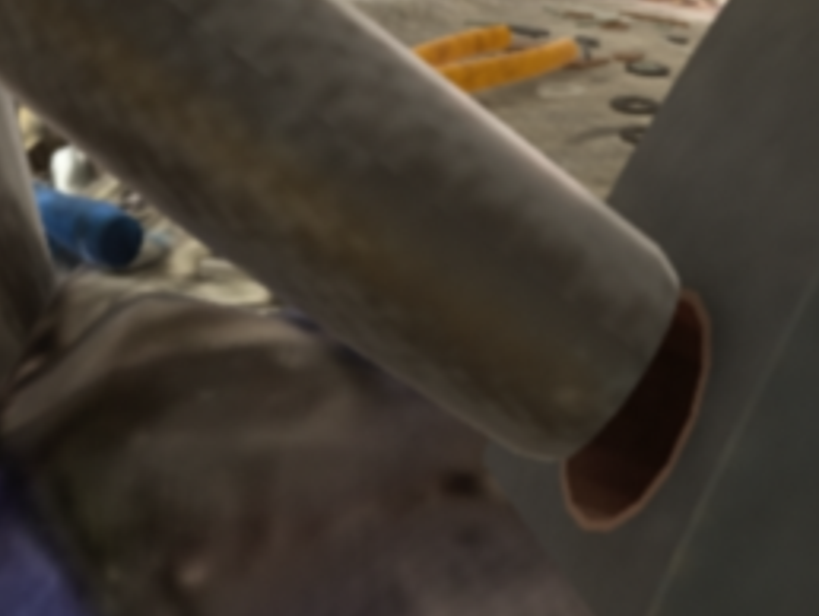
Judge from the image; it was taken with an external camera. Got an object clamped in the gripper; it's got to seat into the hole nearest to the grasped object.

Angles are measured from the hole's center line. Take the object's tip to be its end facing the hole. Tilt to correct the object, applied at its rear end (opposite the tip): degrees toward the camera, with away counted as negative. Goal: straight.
8.0°
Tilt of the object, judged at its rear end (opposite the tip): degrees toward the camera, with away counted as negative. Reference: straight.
-8.0°
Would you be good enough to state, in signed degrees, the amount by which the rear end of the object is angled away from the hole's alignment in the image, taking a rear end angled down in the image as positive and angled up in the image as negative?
-9.7°
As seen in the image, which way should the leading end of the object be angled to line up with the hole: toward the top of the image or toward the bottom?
top
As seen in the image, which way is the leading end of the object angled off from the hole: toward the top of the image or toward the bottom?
bottom
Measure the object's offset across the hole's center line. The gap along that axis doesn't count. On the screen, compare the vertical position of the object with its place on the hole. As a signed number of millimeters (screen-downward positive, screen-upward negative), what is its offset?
-3 mm
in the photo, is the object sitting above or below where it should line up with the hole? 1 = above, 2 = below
1
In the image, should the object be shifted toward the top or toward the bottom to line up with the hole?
Toward the bottom
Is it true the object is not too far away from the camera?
Yes
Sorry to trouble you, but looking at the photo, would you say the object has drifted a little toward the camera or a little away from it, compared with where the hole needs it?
toward
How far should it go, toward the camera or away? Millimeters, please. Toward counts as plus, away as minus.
-3 mm
